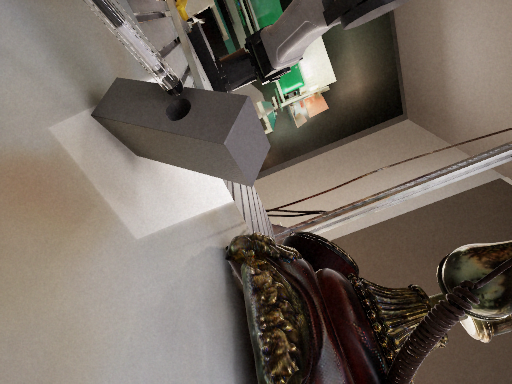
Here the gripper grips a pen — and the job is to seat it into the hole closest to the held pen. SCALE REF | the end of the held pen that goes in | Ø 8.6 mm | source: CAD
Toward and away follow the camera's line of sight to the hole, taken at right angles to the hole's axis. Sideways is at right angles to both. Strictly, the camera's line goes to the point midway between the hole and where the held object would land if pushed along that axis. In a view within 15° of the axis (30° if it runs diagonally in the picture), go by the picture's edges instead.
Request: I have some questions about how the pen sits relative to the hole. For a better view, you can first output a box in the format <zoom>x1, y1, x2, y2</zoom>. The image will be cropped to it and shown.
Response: <zoom>110, 20, 250, 160</zoom>
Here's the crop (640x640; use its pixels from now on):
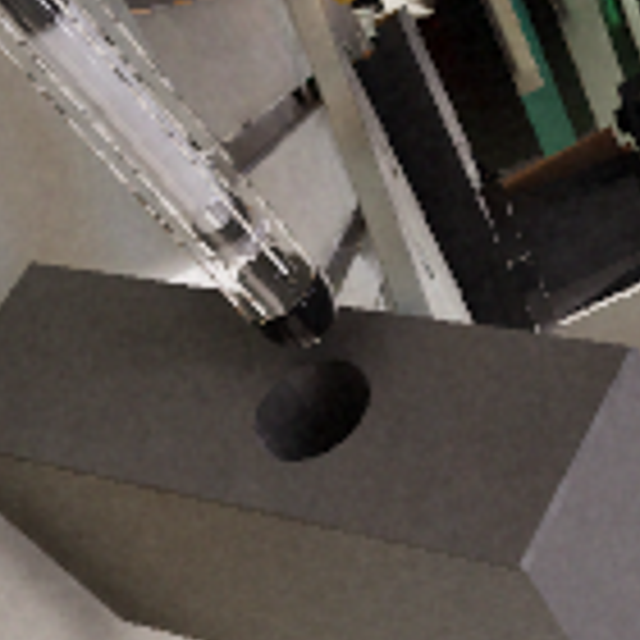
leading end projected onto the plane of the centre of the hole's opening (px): (315, 333)
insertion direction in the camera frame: [0.27, 0.43, 0.86]
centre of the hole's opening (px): (311, 409)
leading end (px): (306, 320)
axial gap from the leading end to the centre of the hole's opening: 1.8 mm
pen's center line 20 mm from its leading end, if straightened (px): (194, 158)

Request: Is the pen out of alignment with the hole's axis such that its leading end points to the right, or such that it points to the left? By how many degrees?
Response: 5° right

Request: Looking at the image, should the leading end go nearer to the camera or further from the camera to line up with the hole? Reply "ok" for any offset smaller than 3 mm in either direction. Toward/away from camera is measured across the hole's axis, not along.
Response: nearer

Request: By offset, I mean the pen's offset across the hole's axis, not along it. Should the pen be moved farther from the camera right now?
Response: No
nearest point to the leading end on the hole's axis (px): (302, 397)
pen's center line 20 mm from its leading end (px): (177, 169)

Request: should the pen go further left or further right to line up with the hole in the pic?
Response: further left
